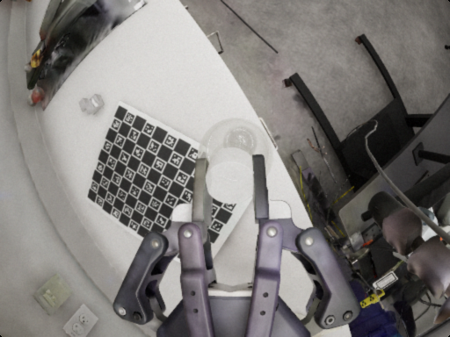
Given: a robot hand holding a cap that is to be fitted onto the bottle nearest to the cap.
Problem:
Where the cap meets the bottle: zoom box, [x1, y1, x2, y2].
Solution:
[180, 110, 280, 210]
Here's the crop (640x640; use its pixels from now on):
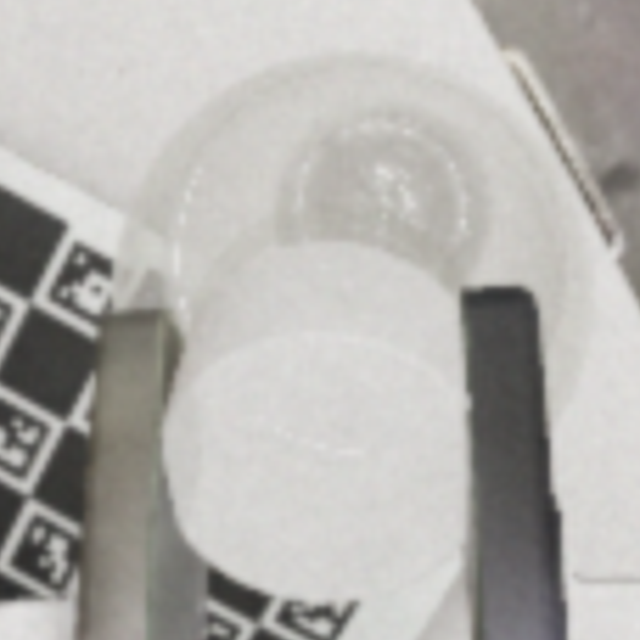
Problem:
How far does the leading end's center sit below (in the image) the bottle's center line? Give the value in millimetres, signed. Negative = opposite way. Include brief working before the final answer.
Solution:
Leading end at [330, 376], bottle at [335, 352]
Gap along the axis ≈ 11.2 mm
Pushed straight on, it lands at [336, 356]
Its miss has a component of 4.3 px down in the image
Scale that way ≈ 9.09 px/mm
Offset = 4.3 / 9.09 = 0.5 mm
=> 0.5
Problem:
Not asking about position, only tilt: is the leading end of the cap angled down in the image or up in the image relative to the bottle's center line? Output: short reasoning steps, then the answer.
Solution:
Leading end at [330, 376]
10 mm back along its center line: [326, 432]
If it were straight, that would be at [323, 398]
The difference has a component of 35.7 px down in the image
At about 10.59 px/mm, that's 35.7 / 10.59 = 3.4 mm
Its back end leans asin(3.4 / 10) = 20° that way, so its leading end points up in the image
=> Up
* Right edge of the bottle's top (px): [488, 355]
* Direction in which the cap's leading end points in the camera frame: [0.07, -0.51, 0.86]
